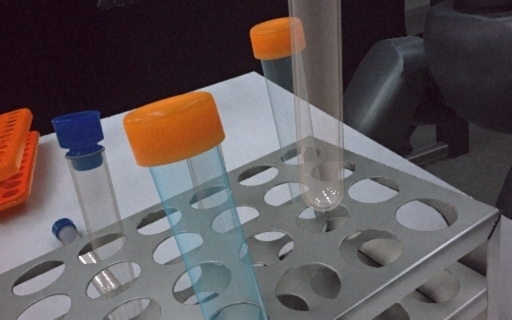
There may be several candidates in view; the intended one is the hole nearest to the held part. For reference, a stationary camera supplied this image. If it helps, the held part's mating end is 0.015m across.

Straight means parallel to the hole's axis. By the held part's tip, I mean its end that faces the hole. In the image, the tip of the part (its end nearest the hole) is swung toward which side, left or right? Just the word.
left
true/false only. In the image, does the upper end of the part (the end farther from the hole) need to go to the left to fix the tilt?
true
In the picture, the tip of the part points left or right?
left
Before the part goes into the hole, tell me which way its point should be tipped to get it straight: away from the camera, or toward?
Away
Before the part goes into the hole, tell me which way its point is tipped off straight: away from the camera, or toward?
Toward
